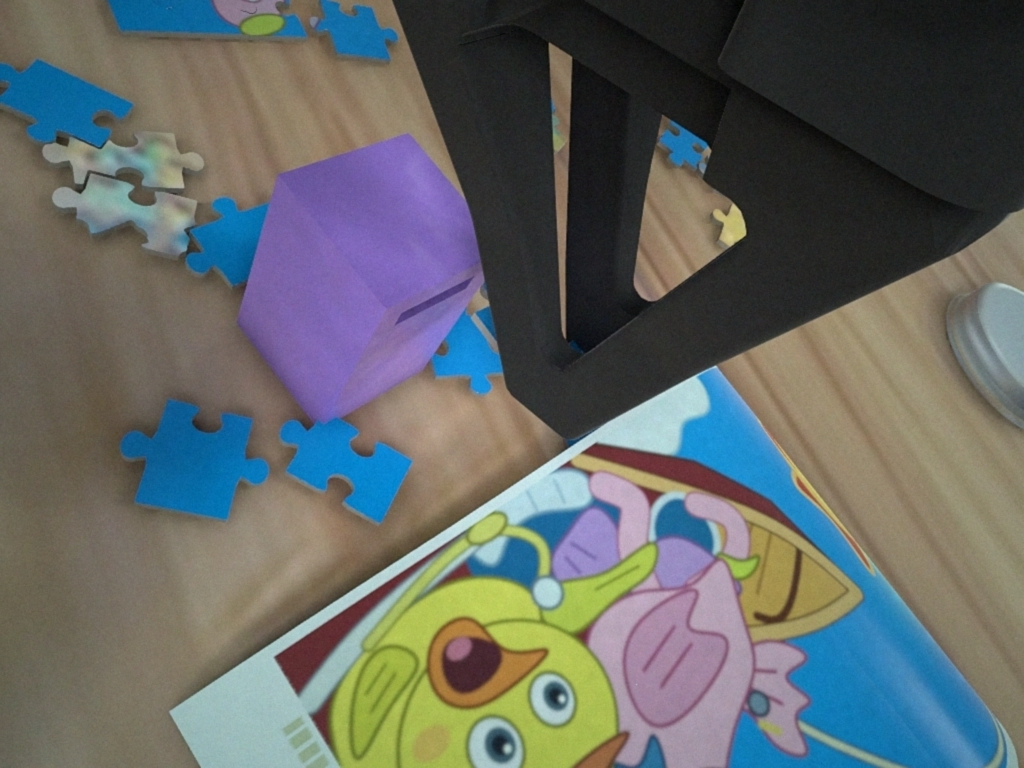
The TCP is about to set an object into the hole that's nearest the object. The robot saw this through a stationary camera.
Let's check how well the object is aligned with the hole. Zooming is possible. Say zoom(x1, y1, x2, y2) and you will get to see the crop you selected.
zoom(350, 180, 590, 420)
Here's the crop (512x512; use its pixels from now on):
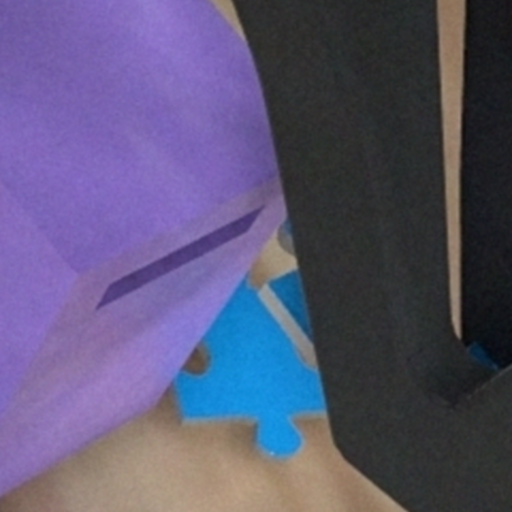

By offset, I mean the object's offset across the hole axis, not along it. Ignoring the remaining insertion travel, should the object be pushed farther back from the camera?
No.

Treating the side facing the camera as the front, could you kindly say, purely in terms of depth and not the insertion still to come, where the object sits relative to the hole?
Behind it

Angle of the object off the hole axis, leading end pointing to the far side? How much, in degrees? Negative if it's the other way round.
+3.0

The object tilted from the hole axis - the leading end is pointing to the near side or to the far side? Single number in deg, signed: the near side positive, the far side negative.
-3.0

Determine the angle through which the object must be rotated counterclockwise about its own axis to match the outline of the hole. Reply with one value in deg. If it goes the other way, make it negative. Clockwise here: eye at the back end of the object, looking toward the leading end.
+1.2

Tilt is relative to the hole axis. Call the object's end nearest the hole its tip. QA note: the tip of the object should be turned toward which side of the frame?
Left

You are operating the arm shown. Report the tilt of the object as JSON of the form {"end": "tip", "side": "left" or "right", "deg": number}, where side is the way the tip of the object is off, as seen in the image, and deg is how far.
{"end": "tip", "side": "right", "deg": 2.5}

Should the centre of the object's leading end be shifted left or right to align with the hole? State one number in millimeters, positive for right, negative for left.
-9

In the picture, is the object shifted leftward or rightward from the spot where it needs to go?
It's shifted rightward.
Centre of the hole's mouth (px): (182, 256)
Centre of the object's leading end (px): (292, 212)
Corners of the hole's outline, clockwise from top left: (109, 283), (265, 204), (247, 231), (93, 311)
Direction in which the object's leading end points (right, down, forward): [-0.59, -0.79, 0.17]
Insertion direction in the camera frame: [-0.63, -0.77, 0.12]
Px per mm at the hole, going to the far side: 3.4
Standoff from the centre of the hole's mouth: 2 mm
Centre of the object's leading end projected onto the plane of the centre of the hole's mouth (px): (277, 194)
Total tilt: 3.9°
